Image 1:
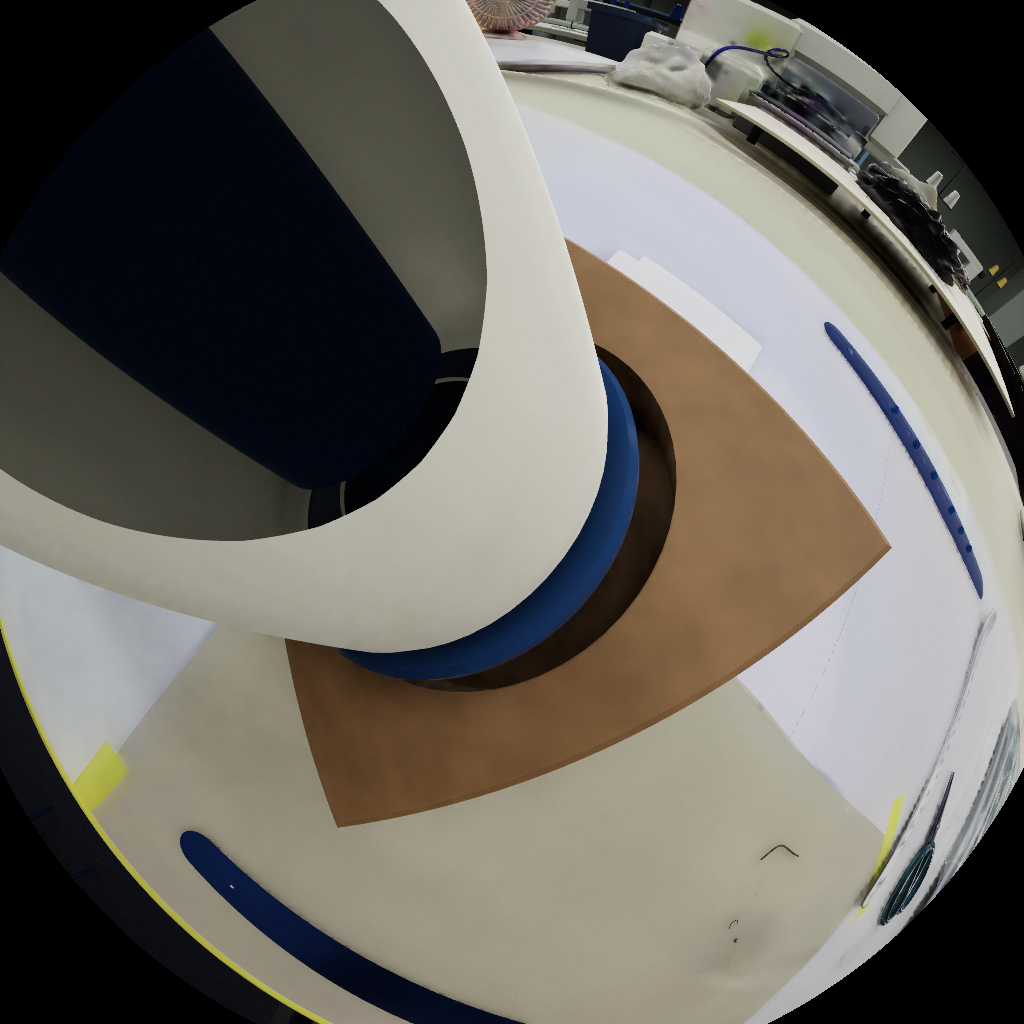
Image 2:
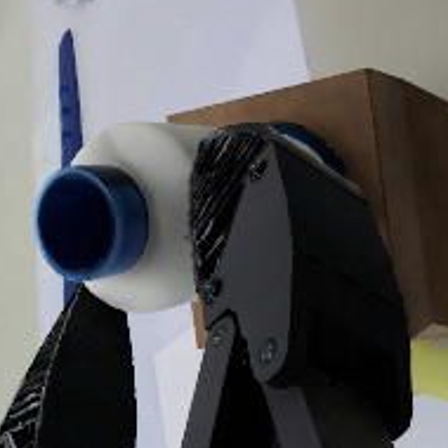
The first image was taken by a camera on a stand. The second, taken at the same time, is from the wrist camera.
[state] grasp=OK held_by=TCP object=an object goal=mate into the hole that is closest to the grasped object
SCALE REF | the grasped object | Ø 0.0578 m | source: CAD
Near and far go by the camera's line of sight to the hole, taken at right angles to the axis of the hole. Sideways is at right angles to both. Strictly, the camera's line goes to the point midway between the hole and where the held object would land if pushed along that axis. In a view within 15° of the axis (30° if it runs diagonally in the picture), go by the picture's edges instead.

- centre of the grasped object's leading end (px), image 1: (435, 474)
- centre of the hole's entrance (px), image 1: (460, 475)
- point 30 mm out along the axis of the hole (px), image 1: (328, 339)
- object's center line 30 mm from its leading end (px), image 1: (290, 335)
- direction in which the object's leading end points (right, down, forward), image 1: [0.33, 0.38, 0.86]
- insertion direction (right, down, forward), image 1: [0.34, 0.37, 0.86]
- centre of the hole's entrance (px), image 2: (275, 202)
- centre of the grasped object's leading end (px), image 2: (279, 204)
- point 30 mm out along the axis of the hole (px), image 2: (236, 206)
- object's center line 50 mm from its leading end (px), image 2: (208, 211)
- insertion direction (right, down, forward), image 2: [0.53, -0.08, 0.85]
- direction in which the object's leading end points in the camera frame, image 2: [0.53, -0.09, 0.84]
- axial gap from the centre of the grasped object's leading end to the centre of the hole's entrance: 2.7 mm
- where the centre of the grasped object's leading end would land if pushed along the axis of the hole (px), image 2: (282, 203)
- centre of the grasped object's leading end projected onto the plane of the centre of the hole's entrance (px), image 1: (443, 482)
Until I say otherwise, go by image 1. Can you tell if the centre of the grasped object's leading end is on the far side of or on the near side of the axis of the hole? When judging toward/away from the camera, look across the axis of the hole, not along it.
far side
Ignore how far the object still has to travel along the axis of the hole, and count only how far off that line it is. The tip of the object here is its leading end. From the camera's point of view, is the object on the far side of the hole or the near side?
The far side
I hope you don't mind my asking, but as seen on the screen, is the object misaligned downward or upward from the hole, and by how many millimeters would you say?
Downward, 2.5 mm
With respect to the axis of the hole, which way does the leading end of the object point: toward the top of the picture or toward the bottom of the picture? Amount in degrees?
down, 0.2°
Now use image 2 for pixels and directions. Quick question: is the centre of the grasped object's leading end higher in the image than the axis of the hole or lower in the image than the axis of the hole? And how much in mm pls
lower, 0.5 mm
